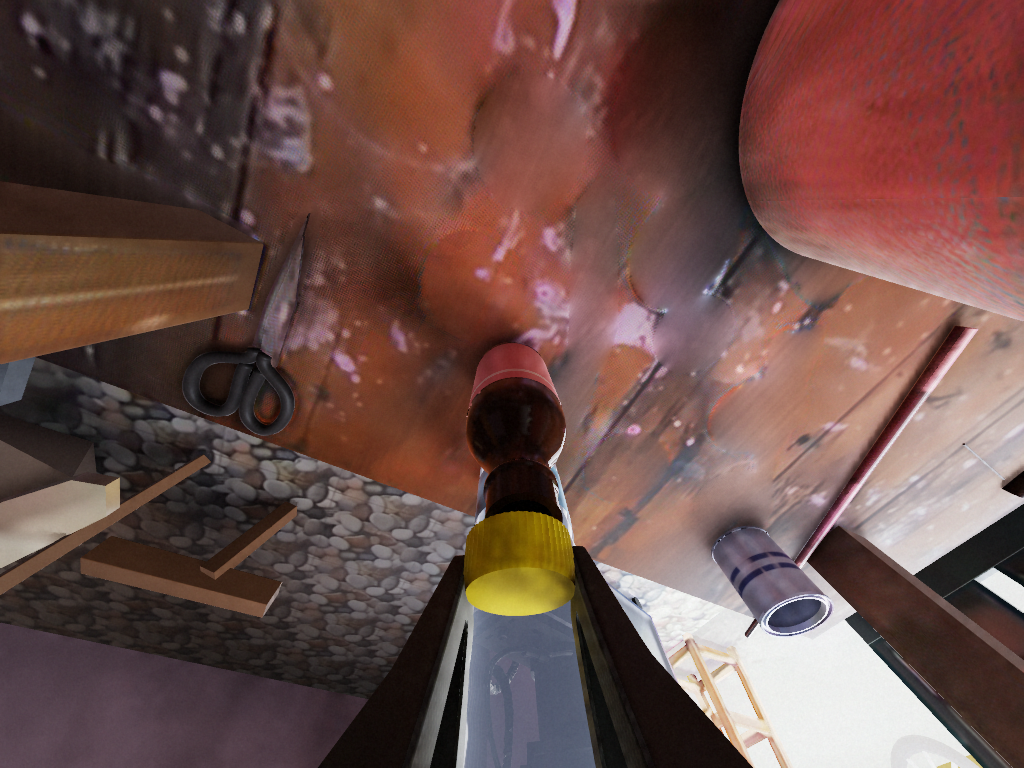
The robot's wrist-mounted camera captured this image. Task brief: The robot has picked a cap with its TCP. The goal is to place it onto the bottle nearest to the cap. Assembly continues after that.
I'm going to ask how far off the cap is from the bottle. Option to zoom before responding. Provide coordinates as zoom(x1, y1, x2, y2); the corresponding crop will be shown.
zoom(450, 480, 600, 630)
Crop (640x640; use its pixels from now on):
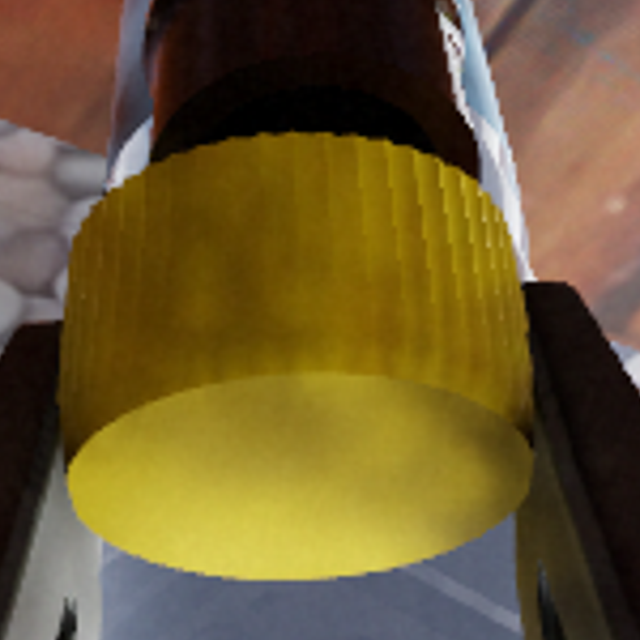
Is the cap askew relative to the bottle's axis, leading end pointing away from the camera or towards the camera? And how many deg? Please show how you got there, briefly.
If it were straight, the cap would be seen about 51° from end-on
It's seen about 62° from end-on
Its rear end leans 62 - 51 = 11° away from the camera, so its leading end points towards the camera
So: towards, 11°
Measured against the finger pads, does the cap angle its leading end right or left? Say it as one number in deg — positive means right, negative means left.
0
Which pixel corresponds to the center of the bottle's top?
[314, 182]
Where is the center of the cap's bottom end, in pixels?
[291, 261]
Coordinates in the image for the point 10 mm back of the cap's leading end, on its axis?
[298, 416]
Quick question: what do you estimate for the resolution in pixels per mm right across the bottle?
13.3
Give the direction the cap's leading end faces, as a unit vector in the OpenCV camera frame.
[-0.03, -0.56, 0.83]
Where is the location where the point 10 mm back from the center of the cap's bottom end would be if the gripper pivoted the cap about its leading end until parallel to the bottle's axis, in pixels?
[299, 399]
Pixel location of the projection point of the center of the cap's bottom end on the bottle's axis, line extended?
[320, 254]
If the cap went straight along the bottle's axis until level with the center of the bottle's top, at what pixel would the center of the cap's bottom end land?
[287, 190]
